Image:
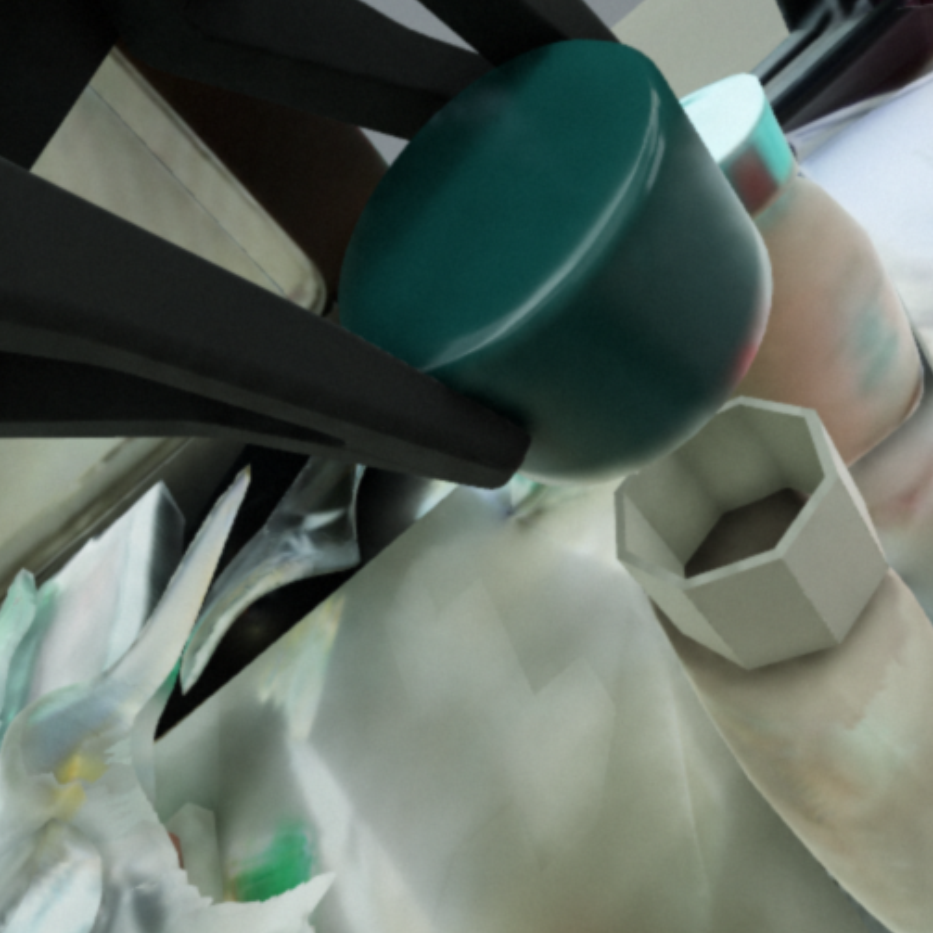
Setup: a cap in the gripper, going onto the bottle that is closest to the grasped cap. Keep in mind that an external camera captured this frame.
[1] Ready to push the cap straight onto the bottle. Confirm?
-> Not yet. Tilt the cap's rear end 7 deg right and 15 deg away from the camera, pivoting on its lower end. Then guide it straight on.
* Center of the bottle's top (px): (714, 484)
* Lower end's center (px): (606, 330)
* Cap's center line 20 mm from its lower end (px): (488, 211)
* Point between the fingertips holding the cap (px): (589, 296)
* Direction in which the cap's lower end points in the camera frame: [0.58, 0.42, 0.70]
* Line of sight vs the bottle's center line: 47 deg

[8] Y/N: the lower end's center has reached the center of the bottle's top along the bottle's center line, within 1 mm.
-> No
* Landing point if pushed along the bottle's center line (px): (712, 484)
